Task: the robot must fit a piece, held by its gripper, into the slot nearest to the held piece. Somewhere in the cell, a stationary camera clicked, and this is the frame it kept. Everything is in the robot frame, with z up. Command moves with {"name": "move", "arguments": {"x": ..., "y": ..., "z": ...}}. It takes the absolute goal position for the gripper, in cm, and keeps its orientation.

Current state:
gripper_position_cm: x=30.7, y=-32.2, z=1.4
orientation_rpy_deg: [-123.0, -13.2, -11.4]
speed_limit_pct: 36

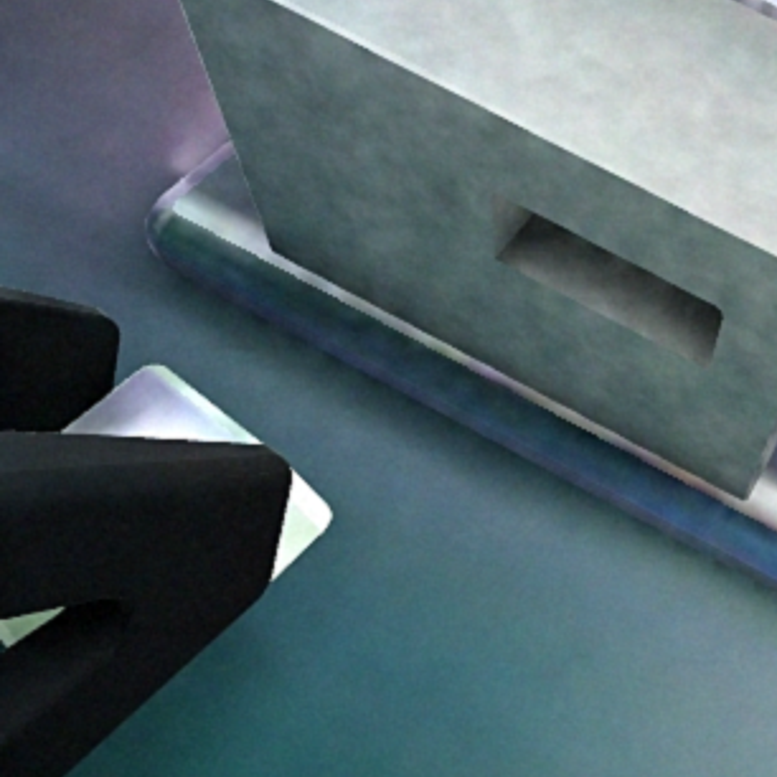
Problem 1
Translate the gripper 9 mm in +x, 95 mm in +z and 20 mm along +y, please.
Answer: {"name": "move", "arguments": {"x": 31.6, "y": -30.2, "z": 10.9}}
